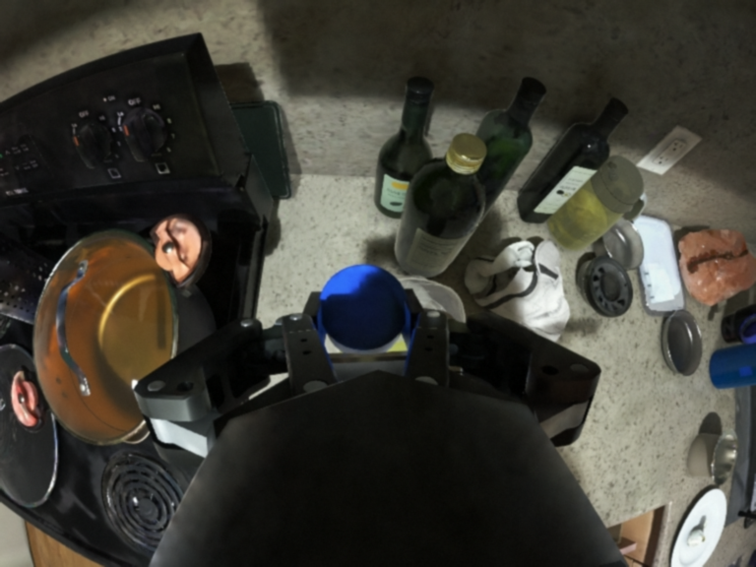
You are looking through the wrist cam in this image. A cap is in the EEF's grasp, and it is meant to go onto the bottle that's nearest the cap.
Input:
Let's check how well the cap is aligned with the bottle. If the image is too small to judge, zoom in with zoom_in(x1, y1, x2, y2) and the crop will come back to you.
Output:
zoom_in(260, 230, 480, 450)
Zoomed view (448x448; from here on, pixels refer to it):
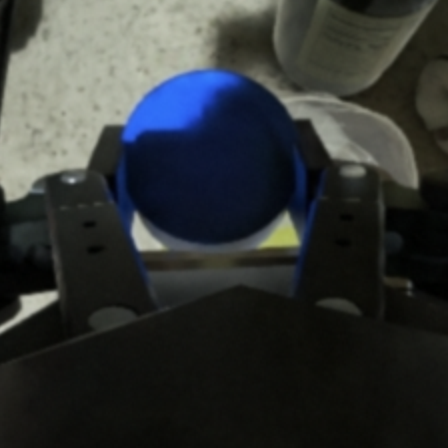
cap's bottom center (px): (211, 182)
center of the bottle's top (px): (293, 159)
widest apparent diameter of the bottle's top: 121 px
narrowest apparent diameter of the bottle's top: 115 px
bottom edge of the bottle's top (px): (294, 220)
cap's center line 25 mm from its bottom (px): (211, 154)
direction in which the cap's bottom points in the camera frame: [-0.04, 0.36, 0.93]
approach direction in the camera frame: [-0.06, 0.30, 0.95]
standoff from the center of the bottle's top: 22.2 mm
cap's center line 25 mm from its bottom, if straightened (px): (212, 161)
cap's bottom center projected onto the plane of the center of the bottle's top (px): (210, 197)
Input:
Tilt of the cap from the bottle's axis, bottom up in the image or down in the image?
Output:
down
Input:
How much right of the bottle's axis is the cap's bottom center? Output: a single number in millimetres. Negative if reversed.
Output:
-25.0
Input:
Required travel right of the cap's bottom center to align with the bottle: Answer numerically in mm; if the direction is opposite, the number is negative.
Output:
+25.0
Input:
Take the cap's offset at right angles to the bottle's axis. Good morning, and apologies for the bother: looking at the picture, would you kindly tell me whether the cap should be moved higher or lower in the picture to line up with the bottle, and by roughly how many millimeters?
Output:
Higher, by 11.7 mm
